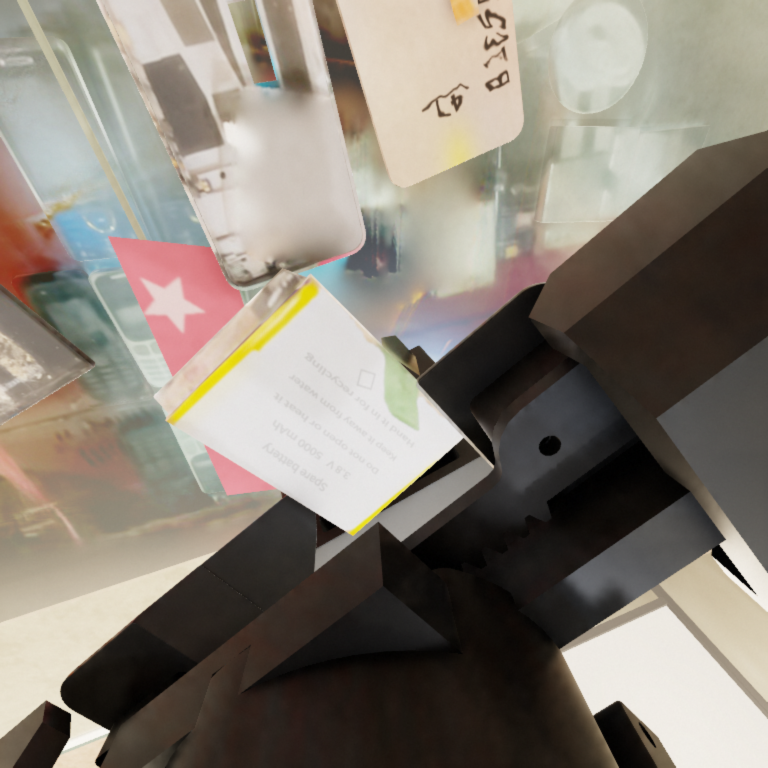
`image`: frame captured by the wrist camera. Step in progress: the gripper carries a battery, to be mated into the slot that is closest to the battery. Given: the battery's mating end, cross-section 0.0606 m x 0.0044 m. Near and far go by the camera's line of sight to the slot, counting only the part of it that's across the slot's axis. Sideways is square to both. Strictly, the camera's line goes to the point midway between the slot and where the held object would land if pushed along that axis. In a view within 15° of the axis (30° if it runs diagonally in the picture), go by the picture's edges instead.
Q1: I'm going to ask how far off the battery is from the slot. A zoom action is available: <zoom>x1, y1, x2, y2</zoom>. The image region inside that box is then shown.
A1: <zoom>210, 220, 640, 650</zoom>
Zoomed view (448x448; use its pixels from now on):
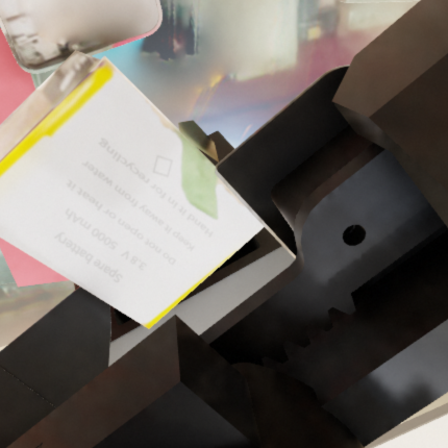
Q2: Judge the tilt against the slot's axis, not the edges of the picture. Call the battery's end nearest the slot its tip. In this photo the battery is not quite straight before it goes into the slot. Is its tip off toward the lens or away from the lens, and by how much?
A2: Toward the lens, 8°
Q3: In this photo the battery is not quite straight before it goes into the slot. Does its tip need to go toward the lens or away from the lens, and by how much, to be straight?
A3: Away from the lens, 8°
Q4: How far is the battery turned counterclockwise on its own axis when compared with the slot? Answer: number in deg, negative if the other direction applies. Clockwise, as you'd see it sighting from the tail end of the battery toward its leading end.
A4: -1
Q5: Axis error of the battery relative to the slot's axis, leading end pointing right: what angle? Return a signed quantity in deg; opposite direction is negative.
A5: 18
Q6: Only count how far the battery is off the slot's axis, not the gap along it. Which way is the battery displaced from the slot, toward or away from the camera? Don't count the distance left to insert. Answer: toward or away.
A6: toward
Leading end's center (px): [207, 275]
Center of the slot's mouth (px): [186, 278]
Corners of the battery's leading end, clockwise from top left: [148, 320], [264, 219], [269, 226], [150, 328]
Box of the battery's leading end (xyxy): [148, 219, 269, 328]
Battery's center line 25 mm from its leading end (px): [162, 240]
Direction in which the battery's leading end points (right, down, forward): [0.63, 0.59, 0.50]
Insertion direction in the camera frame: [0.33, 0.72, 0.62]
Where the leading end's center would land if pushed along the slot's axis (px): [215, 291]
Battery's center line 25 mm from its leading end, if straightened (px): [185, 232]
